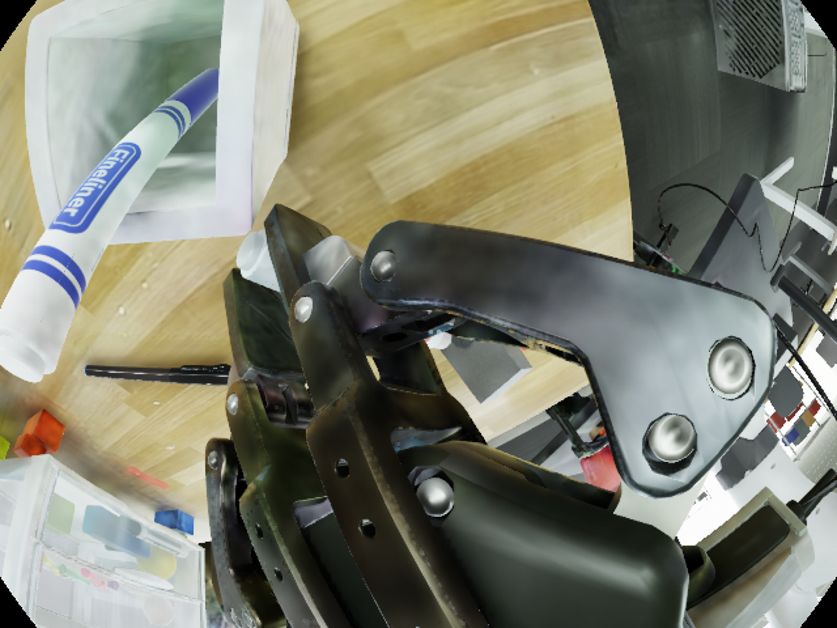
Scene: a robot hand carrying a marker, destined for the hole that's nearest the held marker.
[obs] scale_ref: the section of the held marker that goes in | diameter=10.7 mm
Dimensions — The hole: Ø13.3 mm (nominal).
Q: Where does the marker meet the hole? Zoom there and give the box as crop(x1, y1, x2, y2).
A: crop(380, 270, 520, 410)
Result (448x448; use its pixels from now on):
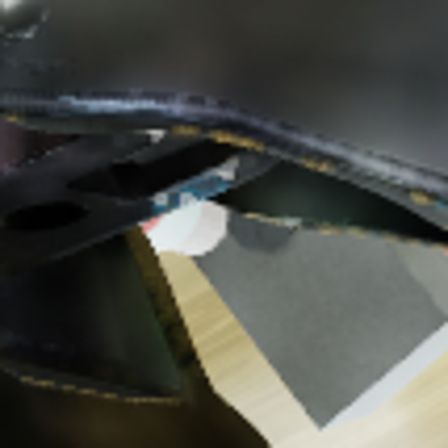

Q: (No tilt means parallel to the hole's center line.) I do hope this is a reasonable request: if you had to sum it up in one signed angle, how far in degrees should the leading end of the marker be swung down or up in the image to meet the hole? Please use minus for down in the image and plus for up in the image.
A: +9.3°

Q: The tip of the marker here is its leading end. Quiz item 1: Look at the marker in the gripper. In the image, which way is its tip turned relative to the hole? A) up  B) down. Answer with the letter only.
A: B

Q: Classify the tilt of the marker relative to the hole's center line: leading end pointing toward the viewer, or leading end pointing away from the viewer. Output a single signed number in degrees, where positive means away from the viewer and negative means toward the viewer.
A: -5.5
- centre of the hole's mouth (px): (262, 214)
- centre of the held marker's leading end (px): (221, 231)
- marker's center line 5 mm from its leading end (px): (205, 224)
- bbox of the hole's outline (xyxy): [227, 175, 299, 254]
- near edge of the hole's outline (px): (299, 219)
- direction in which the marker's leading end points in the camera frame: [0.57, 0.29, 0.77]
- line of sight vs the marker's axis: 32.9°
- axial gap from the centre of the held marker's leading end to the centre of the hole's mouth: 14.1 mm
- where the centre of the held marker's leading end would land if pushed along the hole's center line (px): (258, 235)
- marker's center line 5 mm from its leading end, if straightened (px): (207, 229)
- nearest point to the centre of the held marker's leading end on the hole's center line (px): (226, 209)
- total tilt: 10.8°
